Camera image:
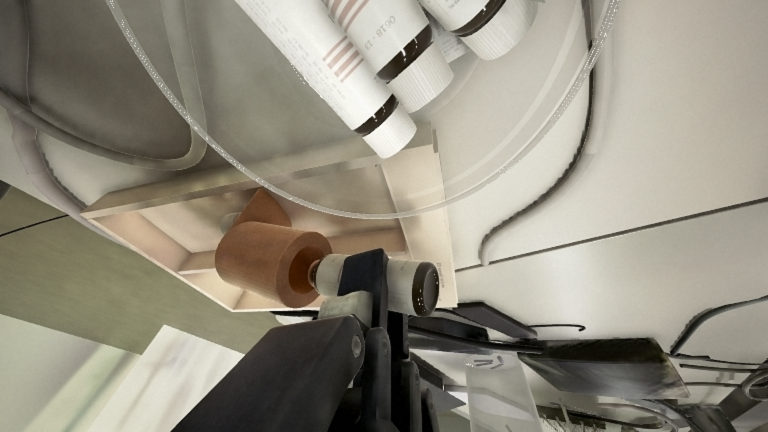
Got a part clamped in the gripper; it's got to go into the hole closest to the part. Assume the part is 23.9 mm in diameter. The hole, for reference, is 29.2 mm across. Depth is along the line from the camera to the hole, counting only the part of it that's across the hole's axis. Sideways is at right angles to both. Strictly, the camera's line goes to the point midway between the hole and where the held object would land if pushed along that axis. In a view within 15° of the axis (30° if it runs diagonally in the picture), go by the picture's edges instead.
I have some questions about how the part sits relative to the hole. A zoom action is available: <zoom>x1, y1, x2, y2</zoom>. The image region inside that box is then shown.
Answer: <zoom>220, 172, 480, 432</zoom>
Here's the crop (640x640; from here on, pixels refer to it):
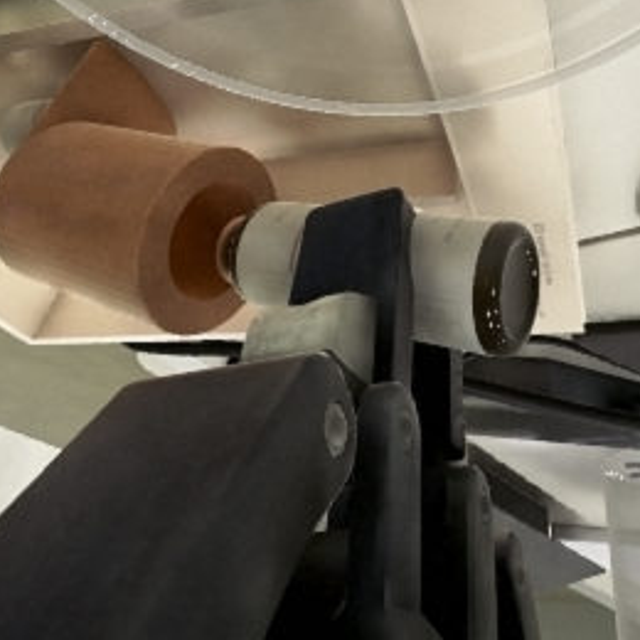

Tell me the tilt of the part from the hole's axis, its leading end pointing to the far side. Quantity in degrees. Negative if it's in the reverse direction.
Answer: 6.2

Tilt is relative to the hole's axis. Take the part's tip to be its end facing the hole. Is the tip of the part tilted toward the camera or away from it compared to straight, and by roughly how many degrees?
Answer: Away from the camera, 6.2°

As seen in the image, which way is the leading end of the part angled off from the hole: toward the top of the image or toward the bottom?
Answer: bottom

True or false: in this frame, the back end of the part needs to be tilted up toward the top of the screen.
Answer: False

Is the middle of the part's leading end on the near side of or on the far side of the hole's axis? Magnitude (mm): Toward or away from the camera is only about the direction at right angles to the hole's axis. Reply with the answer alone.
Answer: 0.9 mm to the far side

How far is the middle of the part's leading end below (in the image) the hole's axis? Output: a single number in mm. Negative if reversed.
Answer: 0.6

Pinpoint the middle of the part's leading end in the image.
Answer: (242, 249)

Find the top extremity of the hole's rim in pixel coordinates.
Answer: (237, 182)

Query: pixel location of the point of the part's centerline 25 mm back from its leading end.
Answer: (323, 261)

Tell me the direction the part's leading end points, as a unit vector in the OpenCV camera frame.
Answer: [-0.85, 0.02, 0.53]

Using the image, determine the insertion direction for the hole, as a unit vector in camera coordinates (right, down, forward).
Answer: [-0.88, -0.10, 0.47]

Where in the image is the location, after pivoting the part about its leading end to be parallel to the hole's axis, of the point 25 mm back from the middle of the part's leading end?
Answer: (328, 272)

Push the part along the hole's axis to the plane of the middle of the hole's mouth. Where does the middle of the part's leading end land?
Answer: (219, 243)

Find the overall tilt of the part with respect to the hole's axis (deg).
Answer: 7.9
